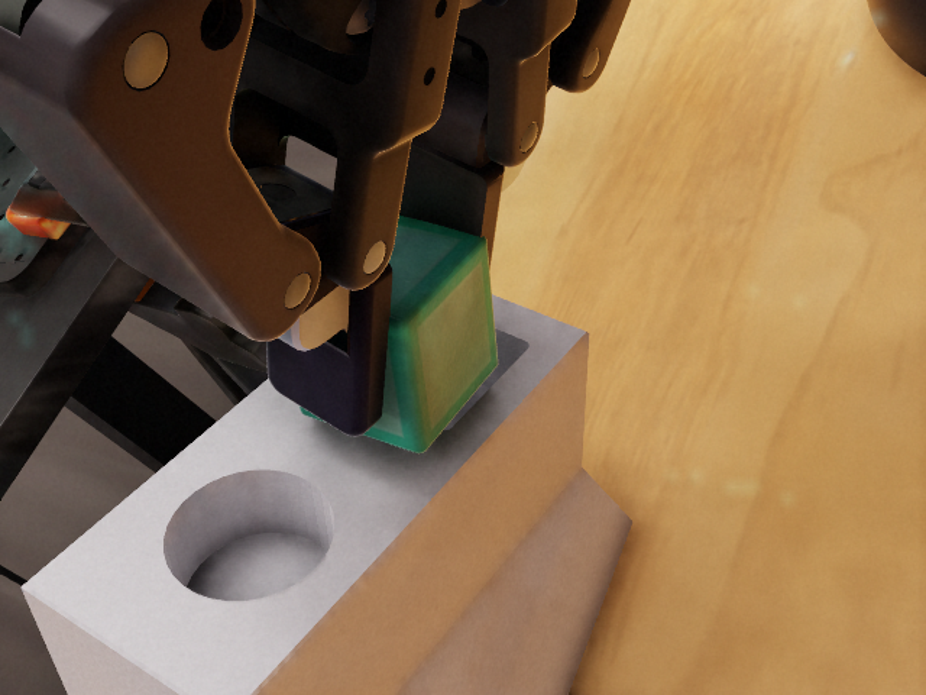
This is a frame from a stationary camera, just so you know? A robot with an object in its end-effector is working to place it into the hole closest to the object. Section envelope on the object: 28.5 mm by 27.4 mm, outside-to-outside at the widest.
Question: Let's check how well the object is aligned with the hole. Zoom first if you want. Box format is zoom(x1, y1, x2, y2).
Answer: zoom(210, 230, 660, 680)
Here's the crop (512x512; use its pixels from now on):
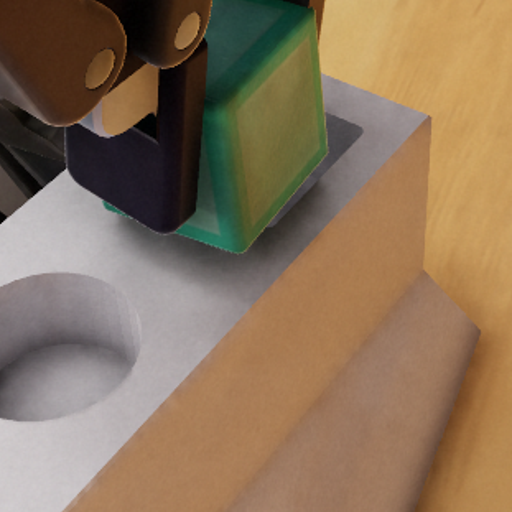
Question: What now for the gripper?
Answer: Swing the object's back end 3° right and 3° toward the camera, pivoting on its leading end. Roll it 4° clockwise, as seen from its back end. Move the object 6.0 mm right and 11.8 mm away from the camera. Then slide it straight in.
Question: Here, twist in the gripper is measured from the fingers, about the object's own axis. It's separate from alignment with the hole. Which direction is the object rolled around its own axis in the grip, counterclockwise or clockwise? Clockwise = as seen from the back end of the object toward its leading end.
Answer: Counterclockwise
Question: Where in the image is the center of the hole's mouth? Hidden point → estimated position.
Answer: (250, 147)
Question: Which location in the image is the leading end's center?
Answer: (217, 181)
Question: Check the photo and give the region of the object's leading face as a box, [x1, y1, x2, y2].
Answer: [100, 114, 332, 259]
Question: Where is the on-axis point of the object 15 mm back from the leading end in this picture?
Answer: (206, 108)
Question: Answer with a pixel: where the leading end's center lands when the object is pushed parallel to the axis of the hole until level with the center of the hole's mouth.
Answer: (219, 196)
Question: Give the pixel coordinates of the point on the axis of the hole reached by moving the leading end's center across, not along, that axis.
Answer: (250, 132)
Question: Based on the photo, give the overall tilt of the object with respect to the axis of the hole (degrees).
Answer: 5°
